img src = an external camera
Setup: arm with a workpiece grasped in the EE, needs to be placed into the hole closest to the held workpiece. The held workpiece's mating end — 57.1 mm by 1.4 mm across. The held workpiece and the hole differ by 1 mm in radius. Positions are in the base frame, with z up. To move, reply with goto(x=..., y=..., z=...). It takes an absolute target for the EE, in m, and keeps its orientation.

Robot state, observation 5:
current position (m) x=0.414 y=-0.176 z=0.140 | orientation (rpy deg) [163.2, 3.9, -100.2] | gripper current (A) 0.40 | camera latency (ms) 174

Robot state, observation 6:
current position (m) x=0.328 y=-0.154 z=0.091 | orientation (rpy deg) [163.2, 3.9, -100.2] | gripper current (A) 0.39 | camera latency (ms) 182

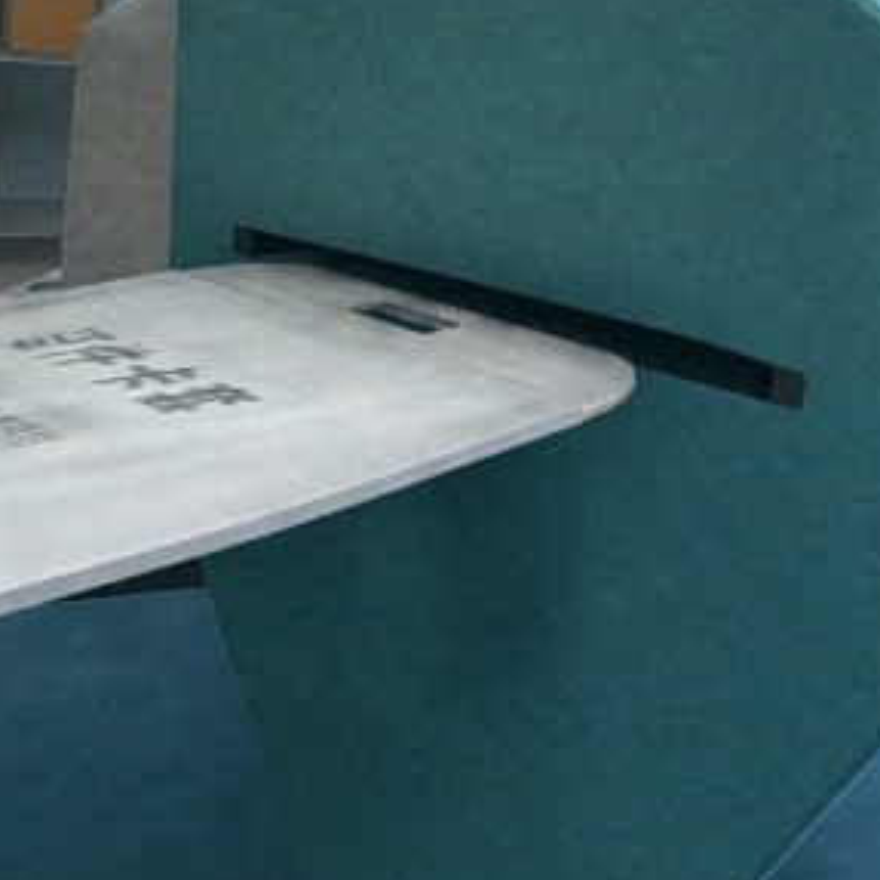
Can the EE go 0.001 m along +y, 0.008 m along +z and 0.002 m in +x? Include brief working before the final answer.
Now at x=0.328 y=-0.154 z=0.091
Move by x=0.002 y=0.001 z=0.008
x: 0.328 + 0.002 = 0.330
y: -0.154 + 0.001 = -0.153
z: 0.091 + 0.008 = 0.099
=> goto(x=0.330, y=-0.153, z=0.099)

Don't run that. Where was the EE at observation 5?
x=0.414 y=-0.176 z=0.140
